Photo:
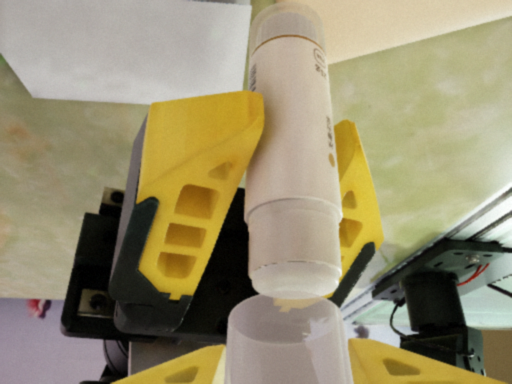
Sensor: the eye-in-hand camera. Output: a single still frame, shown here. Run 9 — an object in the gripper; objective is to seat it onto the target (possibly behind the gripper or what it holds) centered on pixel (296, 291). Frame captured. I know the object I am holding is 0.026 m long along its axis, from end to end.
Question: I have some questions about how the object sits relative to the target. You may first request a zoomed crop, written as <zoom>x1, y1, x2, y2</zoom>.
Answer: <zoom>170, 174, 380, 384</zoom>
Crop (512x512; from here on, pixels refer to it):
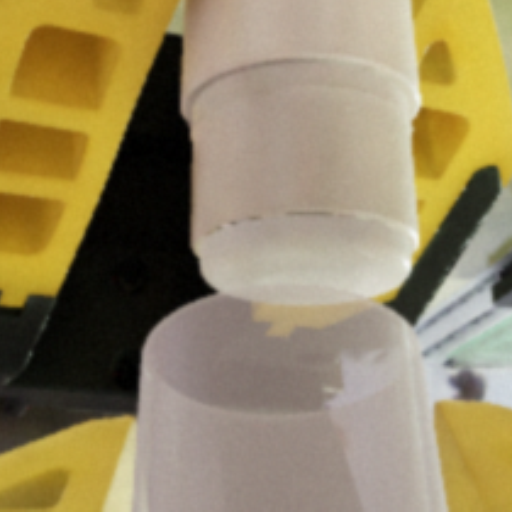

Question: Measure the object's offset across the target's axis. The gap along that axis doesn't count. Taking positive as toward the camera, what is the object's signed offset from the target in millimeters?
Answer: +2.6 mm

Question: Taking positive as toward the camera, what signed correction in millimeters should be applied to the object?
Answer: -2.6 mm
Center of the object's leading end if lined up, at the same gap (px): (311, 361)
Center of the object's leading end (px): (280, 356)
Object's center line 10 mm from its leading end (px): (285, 465)

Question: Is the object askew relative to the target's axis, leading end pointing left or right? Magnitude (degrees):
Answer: Left, 1°

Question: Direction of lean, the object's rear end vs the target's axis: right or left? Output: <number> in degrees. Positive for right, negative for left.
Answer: 1
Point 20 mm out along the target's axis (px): (319, 511)
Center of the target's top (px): (307, 285)
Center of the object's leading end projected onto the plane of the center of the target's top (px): (277, 278)
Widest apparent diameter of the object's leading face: 278 px
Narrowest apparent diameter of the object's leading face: 135 px
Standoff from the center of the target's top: 7.2 mm
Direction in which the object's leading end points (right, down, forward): [0.00, -0.71, 0.70]

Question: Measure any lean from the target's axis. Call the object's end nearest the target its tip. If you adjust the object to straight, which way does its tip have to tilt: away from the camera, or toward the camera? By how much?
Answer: Toward the camera, 15 degrees

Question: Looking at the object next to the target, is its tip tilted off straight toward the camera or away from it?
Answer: Its tip is tilted off away from the camera.
